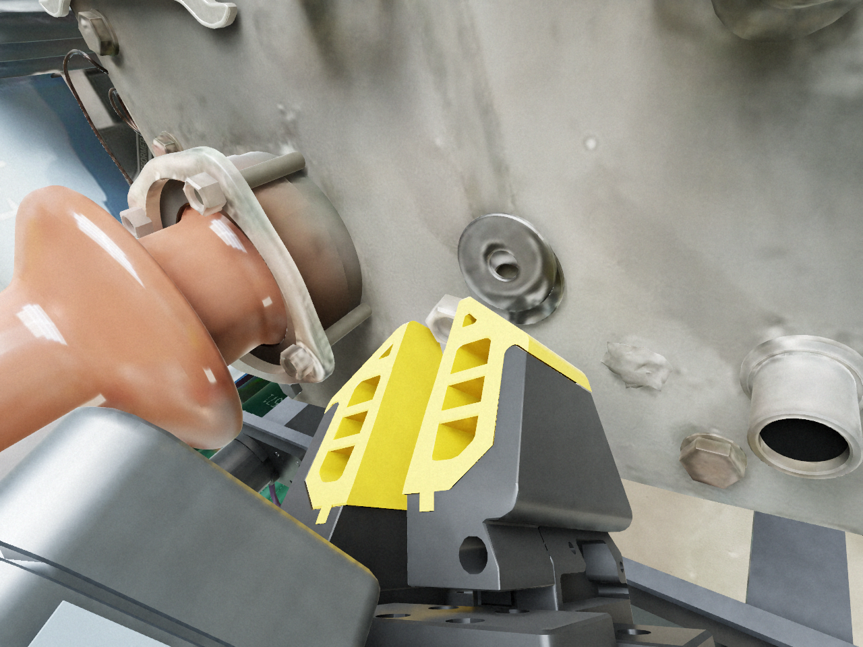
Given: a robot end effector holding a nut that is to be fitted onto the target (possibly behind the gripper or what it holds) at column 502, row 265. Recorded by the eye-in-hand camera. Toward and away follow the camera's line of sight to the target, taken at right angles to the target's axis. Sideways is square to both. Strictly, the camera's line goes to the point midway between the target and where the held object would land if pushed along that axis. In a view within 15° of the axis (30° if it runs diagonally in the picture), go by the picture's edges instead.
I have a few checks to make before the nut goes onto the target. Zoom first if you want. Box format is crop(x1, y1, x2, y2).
crop(380, 120, 650, 390)
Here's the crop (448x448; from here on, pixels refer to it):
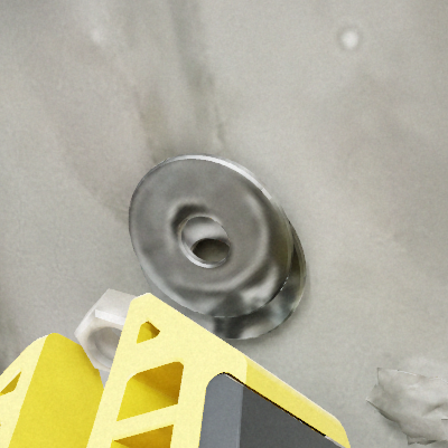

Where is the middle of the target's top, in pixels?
(203, 241)

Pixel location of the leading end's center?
(128, 324)

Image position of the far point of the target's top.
(157, 288)

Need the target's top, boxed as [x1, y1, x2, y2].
[127, 156, 290, 318]

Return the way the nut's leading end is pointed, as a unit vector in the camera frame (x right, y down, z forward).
[0.40, -0.63, 0.67]

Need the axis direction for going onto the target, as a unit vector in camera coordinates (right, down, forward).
[0.55, -0.52, 0.65]

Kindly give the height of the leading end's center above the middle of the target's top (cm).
4.50 cm

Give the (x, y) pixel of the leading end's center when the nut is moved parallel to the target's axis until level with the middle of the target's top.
(225, 226)

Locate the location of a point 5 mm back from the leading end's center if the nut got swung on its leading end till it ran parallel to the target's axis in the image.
(115, 337)

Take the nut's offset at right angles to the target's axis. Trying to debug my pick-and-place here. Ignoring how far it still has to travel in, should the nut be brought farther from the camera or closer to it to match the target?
Farther

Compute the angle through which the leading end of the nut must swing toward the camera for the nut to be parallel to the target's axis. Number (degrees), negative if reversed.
1.8

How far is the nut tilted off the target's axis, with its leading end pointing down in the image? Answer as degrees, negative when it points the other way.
-10.2

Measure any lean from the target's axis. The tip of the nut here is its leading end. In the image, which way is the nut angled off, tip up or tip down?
Tip up
